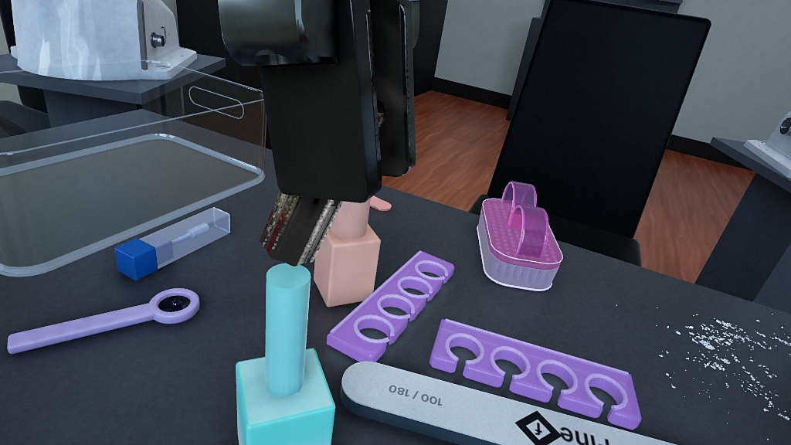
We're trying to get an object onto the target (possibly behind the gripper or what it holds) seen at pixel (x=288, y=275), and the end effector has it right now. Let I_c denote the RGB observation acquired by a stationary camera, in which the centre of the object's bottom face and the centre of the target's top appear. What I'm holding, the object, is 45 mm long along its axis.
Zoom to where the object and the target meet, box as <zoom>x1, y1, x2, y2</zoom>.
<zoom>190, 180, 350, 340</zoom>
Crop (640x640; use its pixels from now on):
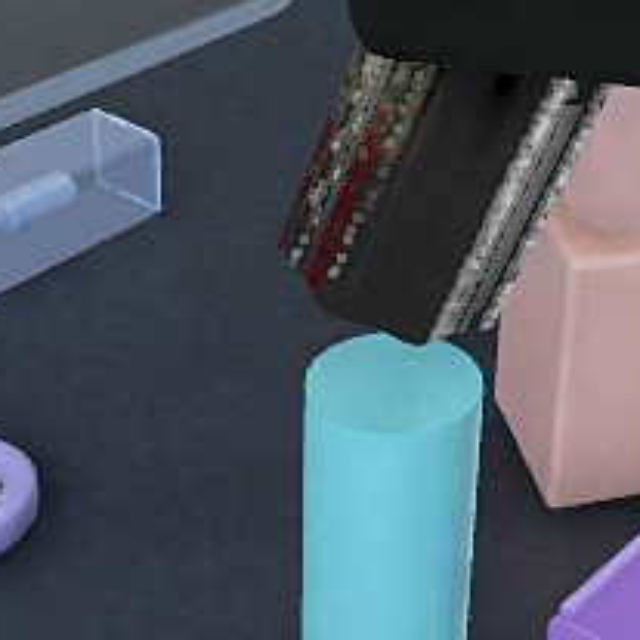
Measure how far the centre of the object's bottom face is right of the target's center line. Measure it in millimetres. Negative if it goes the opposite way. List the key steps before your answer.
Leading end at [396, 258], target at [395, 381]
Gap along the axis ≈ 10.1 mm
Pushed straight on, it lands at [391, 384]
Its miss has a component of 3.4 px left
Scale that way ≈ 15.08 px/mm
Offset = 3.4 / 15.08 = 0.2 mm
Answer: -0.2
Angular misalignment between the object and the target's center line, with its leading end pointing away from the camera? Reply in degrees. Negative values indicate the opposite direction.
10
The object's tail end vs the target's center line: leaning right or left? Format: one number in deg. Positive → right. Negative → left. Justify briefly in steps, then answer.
Leading end at [396, 258]
10 mm back along its center line: [447, 145]
If it were straight, that would be at [401, 123]
The difference has a component of 45.9 px right
At about 16.32 px/mm, that's 45.9 / 16.32 = 2.8 mm
Its tail end leans asin(2.8 / 10) = 16° that way, so its leading end points left
Answer: 16
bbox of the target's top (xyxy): [305, 332, 483, 433]
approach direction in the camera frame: [-0.14, 0.87, 0.47]
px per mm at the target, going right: 15.1
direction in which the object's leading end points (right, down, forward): [-0.44, 0.73, 0.53]
